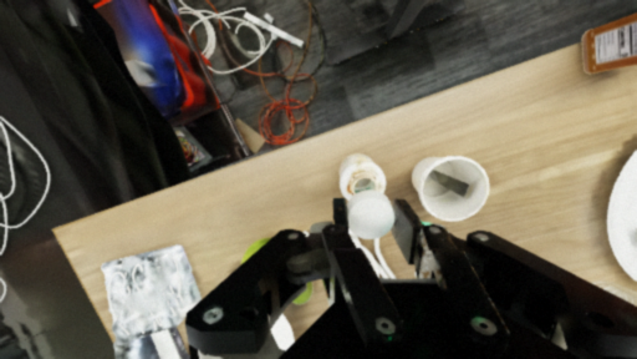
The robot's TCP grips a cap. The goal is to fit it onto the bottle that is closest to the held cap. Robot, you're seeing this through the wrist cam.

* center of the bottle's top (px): (365, 189)
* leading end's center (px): (368, 210)
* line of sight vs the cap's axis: 29.5°
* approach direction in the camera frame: [0.07, -0.20, 0.98]

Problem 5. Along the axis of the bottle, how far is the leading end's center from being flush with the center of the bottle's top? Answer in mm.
Hard to tell from nearly end-on: about 59 to 84 mm. A look from the side would settle it.
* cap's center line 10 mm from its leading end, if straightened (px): (370, 215)
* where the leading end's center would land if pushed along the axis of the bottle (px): (359, 184)

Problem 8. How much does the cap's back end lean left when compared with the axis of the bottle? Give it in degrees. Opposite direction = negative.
-2.7

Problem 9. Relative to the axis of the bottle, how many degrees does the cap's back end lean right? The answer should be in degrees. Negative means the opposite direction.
2.7

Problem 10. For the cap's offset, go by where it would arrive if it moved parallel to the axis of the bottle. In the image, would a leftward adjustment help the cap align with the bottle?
No

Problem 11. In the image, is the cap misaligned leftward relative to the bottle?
Yes

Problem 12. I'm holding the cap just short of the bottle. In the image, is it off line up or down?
up
